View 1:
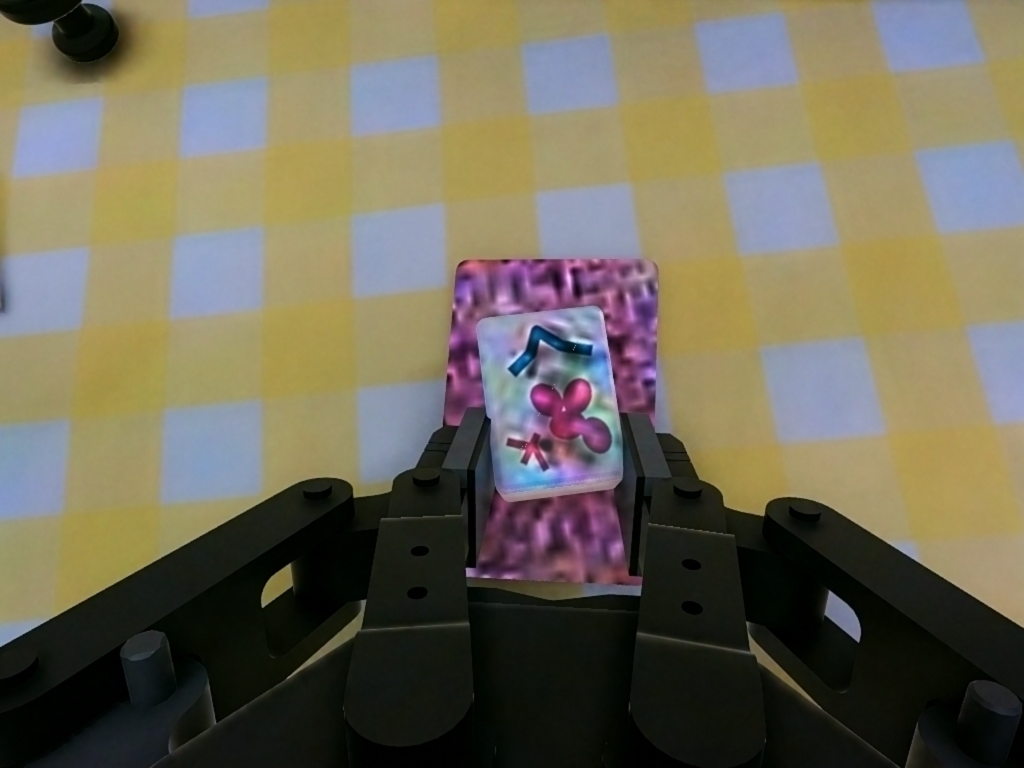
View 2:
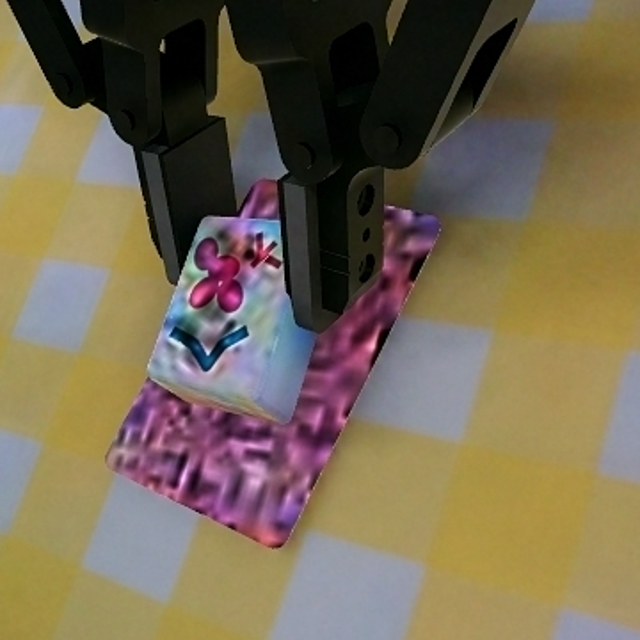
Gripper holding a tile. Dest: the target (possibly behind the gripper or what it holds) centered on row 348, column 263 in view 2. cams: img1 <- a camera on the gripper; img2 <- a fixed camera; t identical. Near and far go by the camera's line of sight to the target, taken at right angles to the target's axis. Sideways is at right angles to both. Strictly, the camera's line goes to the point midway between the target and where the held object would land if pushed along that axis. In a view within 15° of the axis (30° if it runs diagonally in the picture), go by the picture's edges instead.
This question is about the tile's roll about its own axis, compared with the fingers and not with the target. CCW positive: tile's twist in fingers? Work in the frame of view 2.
+9°

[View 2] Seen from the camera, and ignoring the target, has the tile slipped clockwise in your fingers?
No

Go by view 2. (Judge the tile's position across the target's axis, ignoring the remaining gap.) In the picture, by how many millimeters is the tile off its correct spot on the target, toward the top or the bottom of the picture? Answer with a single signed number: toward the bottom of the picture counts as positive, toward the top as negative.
-2.3 mm

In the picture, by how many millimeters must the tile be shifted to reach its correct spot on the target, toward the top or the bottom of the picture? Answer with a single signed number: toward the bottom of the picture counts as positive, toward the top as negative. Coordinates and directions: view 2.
+2.3 mm

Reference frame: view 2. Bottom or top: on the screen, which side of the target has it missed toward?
top

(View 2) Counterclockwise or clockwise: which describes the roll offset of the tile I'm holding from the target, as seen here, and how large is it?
Counterclockwise, 9°.

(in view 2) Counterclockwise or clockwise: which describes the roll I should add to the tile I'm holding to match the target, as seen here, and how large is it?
Clockwise, 9°.
